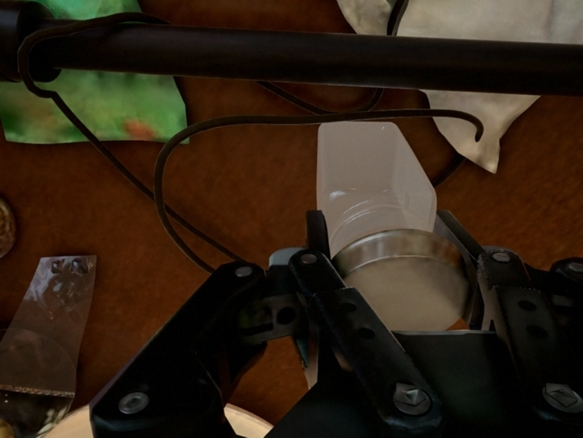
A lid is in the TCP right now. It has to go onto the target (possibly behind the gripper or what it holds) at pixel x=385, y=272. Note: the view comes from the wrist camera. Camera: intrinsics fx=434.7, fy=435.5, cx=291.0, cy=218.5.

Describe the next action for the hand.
Tilt the lid's tail end 4 deg right and 11 deg toward the camera, pivoting on its leading end. Then slide it straight on.
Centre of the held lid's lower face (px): [392, 278]
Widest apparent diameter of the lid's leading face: 143 px
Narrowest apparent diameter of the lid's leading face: 92 px
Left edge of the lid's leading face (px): [325, 293]
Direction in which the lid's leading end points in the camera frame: [0.01, -0.66, 0.75]
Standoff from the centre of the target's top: 6 mm
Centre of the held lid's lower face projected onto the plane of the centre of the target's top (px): [388, 267]
